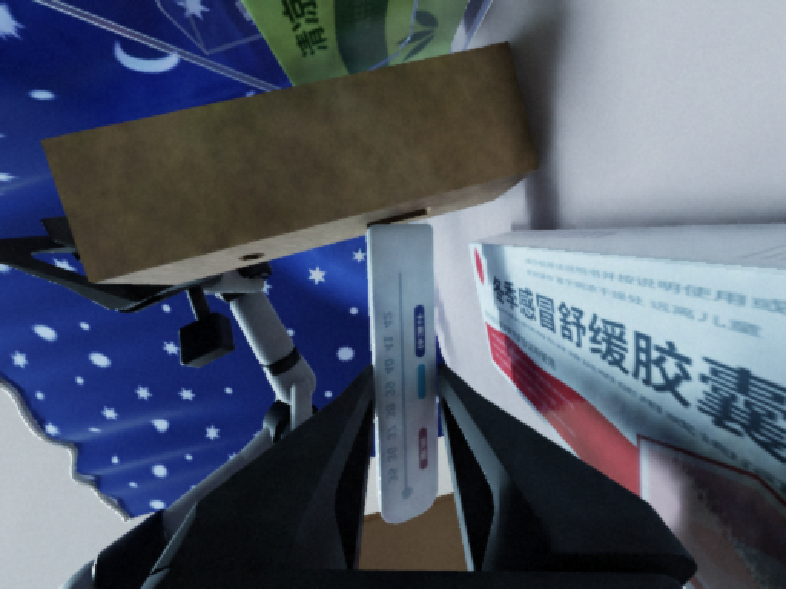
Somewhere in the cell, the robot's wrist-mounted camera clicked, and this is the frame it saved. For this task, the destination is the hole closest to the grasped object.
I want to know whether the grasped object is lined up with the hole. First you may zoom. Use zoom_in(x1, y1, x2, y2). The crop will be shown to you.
zoom_in(250, 150, 560, 460)
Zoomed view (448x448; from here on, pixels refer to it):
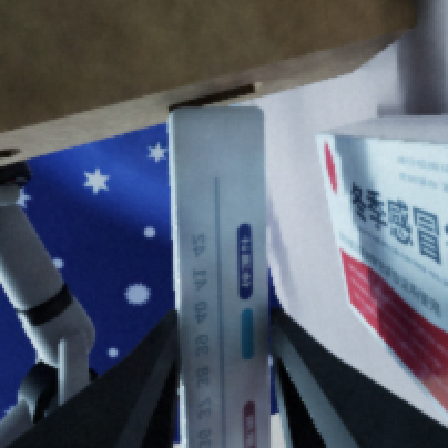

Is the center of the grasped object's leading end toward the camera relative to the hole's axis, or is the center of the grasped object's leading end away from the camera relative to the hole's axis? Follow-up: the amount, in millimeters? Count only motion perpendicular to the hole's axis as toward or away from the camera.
Unclear from this view: probably between 5.0 mm toward and 7.0 mm away. A closer look or another angle would help.

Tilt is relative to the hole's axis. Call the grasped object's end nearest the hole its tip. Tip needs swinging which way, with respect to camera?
Away from the camera.

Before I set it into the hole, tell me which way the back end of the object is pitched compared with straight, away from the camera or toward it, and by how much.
Away from the camera by 2.3°

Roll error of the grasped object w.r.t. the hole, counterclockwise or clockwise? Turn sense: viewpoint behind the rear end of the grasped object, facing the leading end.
clockwise

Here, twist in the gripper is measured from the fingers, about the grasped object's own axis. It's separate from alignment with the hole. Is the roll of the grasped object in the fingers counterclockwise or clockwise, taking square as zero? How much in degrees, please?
clockwise, 18.7°

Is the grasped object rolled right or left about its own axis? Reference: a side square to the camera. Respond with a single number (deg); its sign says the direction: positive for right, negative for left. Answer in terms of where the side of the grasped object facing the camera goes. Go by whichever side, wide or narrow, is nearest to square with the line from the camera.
19.0

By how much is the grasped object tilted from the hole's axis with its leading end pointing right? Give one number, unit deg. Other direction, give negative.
14.0

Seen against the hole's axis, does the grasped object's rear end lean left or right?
left

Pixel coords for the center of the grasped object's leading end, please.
(216, 107)

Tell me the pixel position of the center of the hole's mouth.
(214, 98)

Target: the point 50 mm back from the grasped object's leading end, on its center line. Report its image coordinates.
(221, 267)

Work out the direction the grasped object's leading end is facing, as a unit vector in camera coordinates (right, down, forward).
[-0.04, -0.99, -0.11]

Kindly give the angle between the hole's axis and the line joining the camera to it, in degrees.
76.0°

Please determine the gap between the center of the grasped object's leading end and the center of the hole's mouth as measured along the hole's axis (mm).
3.5 mm

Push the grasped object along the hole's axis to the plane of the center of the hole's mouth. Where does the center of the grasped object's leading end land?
(213, 96)

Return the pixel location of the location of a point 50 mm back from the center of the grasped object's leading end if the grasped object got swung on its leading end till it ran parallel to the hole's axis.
(259, 264)
